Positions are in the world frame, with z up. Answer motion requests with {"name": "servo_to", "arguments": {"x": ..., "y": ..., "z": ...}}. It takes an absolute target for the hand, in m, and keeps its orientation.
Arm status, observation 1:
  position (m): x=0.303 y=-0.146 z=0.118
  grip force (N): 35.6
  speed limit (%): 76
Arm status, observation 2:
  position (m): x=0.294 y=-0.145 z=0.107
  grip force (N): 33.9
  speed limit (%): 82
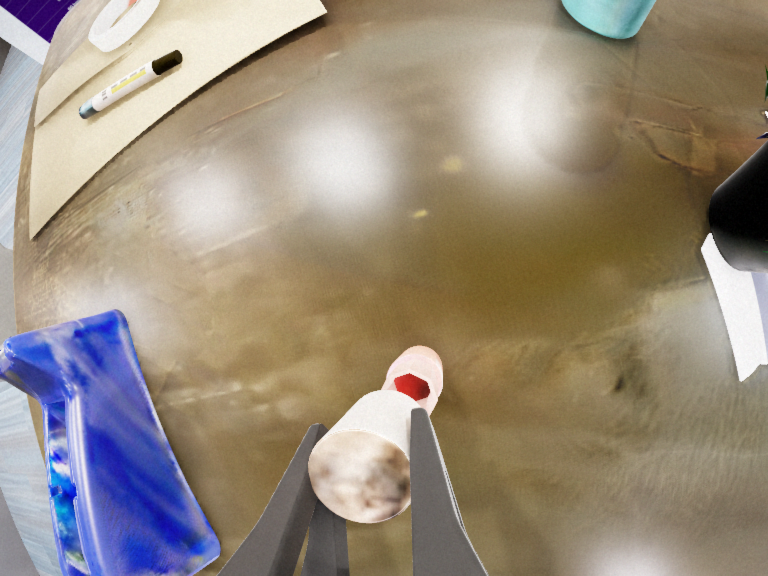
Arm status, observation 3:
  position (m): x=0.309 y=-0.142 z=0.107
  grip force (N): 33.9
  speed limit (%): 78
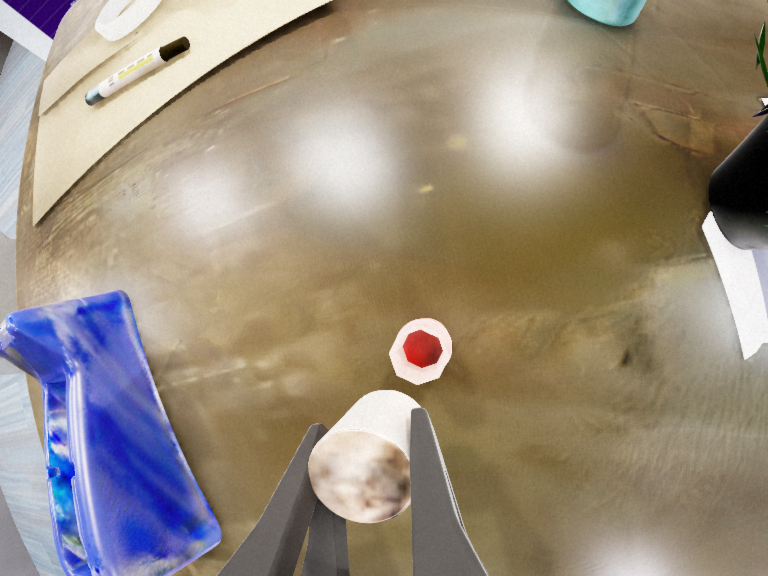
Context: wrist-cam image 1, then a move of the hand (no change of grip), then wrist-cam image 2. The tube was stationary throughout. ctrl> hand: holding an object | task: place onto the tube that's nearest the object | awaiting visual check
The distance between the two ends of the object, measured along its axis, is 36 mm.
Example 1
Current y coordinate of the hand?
-0.142 m

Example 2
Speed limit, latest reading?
78%

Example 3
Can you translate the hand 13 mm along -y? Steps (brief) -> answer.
Now at x=0.309 y=-0.142 z=0.107
Move by x=0.000 y=-0.013 z=0.000
x: 0.309 + 0.000 = 0.309
y: -0.142 - 0.013 = -0.155
z: 0.107 + 0.000 = 0.107
Final answer: {"name": "servo_to", "arguments": {"x": 0.309, "y": -0.155, "z": 0.107}}

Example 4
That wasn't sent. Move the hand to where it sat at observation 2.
{"name": "servo_to", "arguments": {"x": 0.294, "y": -0.145, "z": 0.107}}
